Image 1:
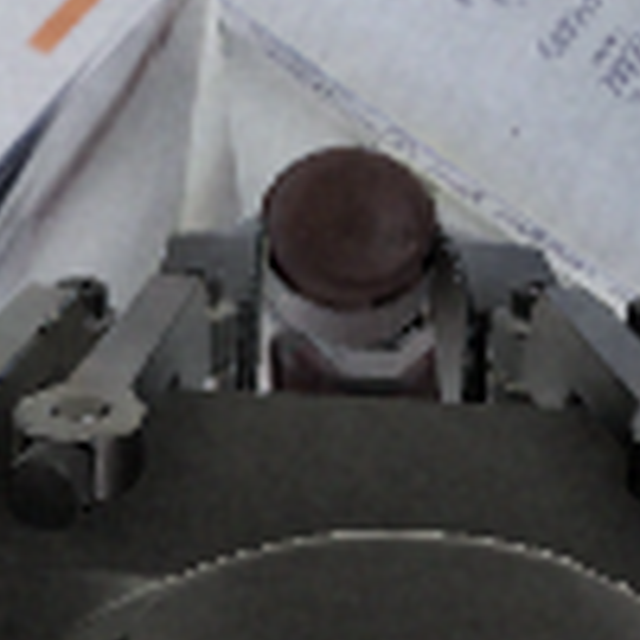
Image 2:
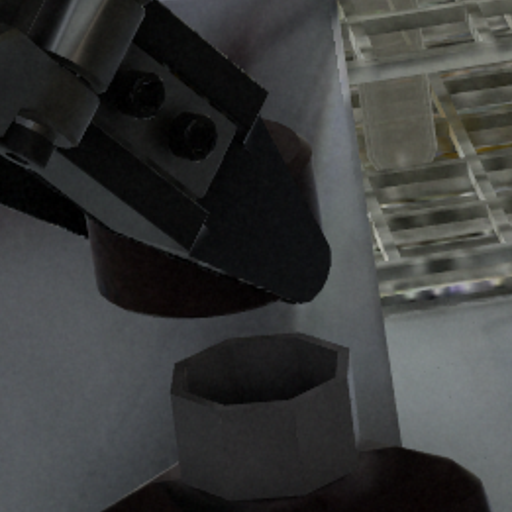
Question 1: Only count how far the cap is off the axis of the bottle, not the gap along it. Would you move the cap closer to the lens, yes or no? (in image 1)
No

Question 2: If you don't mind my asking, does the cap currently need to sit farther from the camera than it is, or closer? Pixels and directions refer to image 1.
farther

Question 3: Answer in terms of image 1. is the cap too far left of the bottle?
yes

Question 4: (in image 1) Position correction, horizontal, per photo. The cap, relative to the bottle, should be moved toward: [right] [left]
Right

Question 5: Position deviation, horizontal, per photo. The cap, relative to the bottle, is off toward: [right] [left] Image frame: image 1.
Left
